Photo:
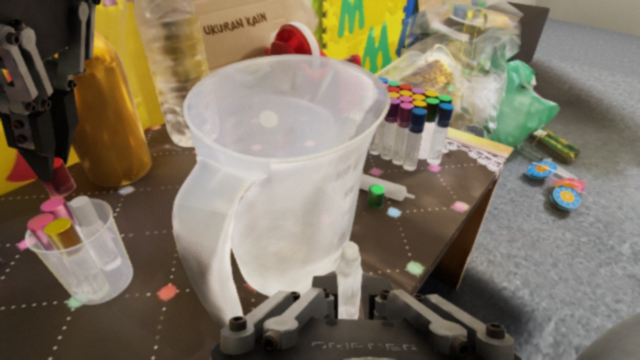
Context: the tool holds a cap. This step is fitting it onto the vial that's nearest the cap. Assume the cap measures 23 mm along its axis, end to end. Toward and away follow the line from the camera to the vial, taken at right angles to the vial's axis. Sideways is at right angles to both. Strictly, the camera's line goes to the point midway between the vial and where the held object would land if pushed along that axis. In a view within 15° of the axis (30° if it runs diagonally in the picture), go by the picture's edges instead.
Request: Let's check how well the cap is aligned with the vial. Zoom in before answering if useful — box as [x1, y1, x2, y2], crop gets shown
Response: [0, 140, 100, 240]
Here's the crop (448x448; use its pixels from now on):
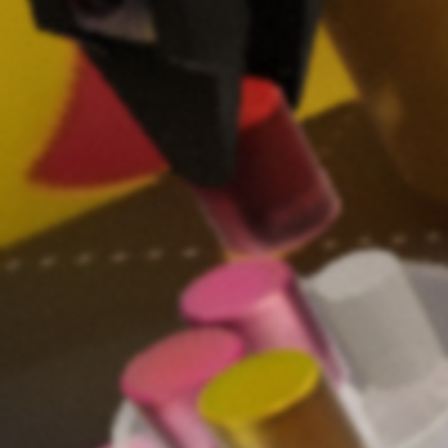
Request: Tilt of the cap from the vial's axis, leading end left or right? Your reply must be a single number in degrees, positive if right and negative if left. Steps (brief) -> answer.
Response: Leading end at (281, 222)
10 mm back along its center line: (254, 173)
If it were straight, that would be at (254, 173)
The difference has a component of 0.2 px right
At about 7.5 px/mm, that's 0.2 / 7.5 = 0.0 mm
Its upper end leans asin(0.0 / 10) = 0° that way
Answer: 0
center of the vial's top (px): (356, 273)
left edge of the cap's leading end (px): (222, 244)
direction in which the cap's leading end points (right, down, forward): [0.00, 0.79, 0.61]
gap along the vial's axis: 13.1 mm
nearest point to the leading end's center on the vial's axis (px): (324, 213)
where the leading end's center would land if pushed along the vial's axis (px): (315, 282)
